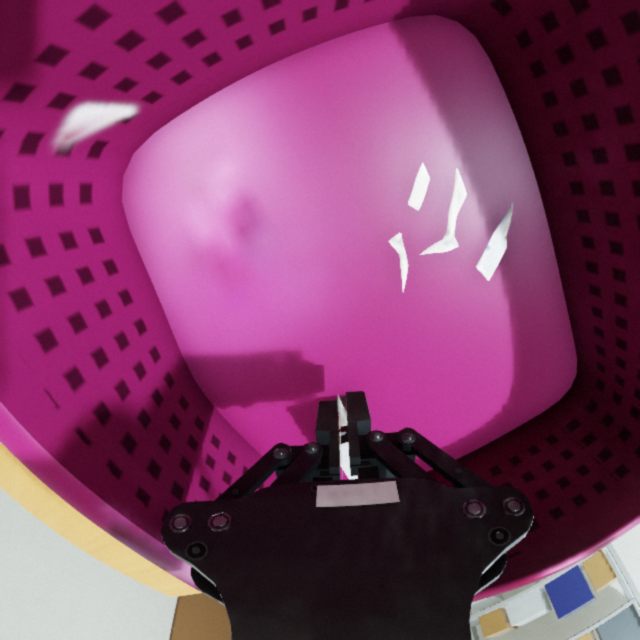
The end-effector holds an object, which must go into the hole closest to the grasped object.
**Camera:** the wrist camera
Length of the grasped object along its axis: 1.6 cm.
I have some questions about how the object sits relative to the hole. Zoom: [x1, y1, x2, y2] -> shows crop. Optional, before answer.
[280, 360, 380, 460]
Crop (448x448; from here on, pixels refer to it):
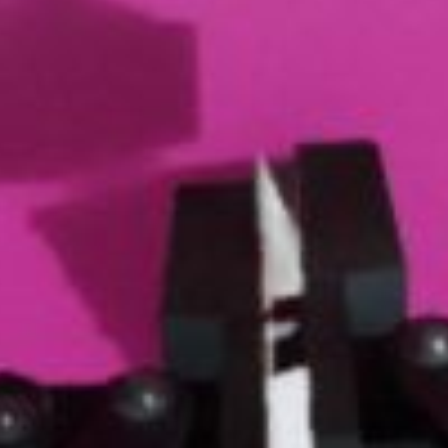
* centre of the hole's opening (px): (272, 332)
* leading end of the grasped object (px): (285, 296)
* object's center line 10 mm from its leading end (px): (270, 207)
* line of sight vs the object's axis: 52°
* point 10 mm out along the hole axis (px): (231, 261)
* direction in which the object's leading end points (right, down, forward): [0.17, 0.93, 0.32]
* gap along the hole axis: 0.51 cm
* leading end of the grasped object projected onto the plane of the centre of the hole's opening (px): (305, 332)
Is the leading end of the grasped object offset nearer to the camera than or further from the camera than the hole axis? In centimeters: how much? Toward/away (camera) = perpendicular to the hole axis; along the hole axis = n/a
0.22 cm nearer
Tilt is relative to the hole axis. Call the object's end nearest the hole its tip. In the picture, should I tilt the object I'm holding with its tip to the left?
No
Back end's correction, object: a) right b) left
b
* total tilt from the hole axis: 15°
